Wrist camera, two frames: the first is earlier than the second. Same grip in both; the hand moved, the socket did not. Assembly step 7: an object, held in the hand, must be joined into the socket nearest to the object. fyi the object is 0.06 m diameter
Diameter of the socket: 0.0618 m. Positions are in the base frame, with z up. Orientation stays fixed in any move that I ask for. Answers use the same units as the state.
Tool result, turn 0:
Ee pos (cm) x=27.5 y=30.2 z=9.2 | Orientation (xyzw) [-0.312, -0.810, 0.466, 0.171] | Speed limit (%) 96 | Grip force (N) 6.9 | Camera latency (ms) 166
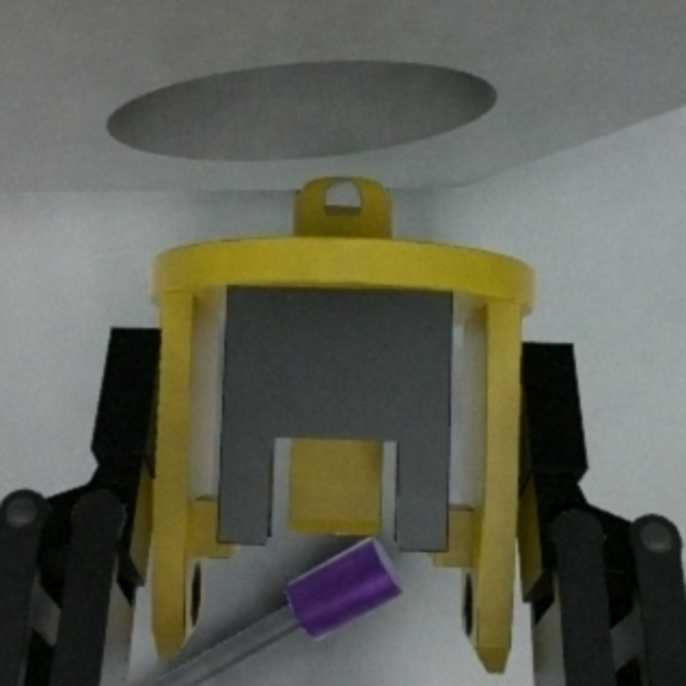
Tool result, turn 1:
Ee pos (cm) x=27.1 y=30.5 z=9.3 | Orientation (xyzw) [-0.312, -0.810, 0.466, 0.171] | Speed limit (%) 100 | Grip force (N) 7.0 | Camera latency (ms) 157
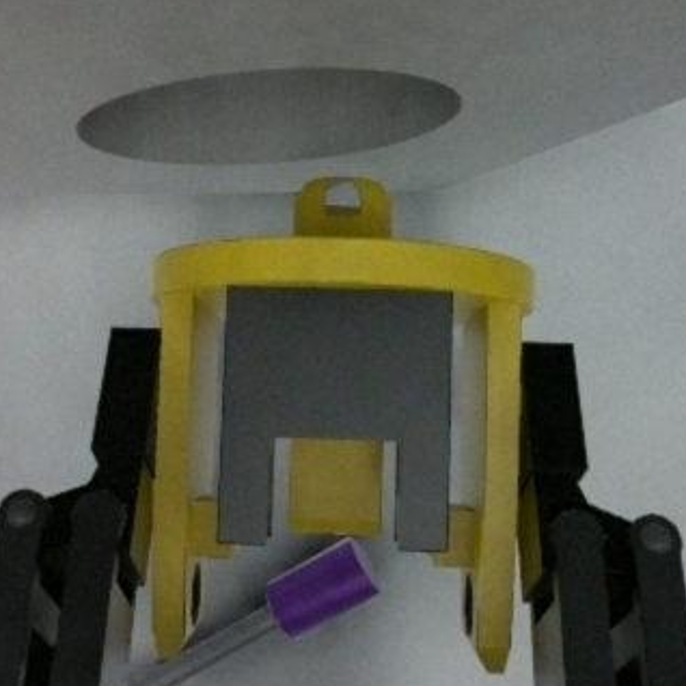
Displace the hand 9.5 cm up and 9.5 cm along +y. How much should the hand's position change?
x=0.0 y=9.5 z=9.5
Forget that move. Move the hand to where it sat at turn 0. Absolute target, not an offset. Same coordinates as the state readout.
x=27.5 y=30.2 z=9.2
